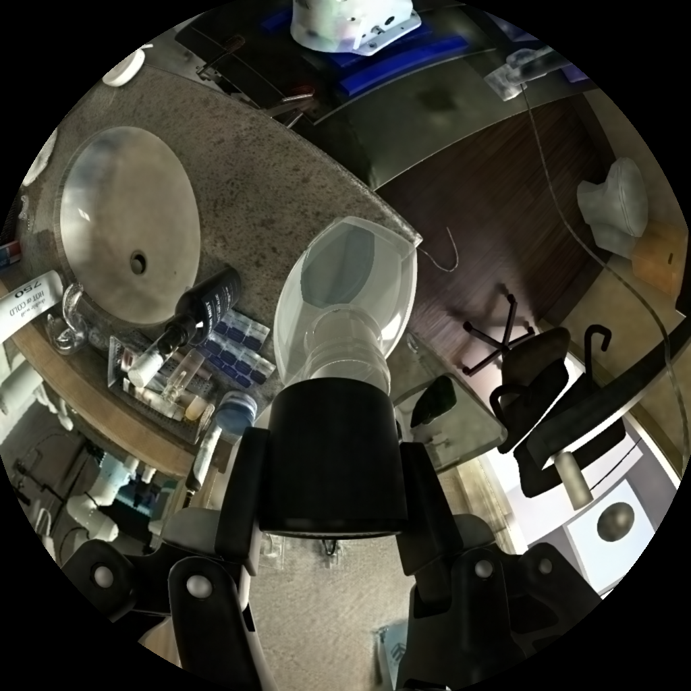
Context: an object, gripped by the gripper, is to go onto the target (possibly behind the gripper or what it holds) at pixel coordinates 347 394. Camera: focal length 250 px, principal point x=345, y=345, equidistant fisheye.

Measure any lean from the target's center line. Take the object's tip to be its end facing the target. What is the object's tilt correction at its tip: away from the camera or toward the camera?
The tip needs 12° away from the camera.

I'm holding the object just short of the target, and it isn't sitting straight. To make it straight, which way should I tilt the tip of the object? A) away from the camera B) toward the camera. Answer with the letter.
A

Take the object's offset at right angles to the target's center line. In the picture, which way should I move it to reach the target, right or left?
right

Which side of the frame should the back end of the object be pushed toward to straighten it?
Right

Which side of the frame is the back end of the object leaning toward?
Left

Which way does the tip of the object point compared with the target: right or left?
Right

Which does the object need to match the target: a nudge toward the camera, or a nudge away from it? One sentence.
It needs a nudge away from the camera.

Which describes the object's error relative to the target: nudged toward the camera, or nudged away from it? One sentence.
It's nudged toward the camera.

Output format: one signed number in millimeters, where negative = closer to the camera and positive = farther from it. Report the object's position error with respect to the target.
-3.2
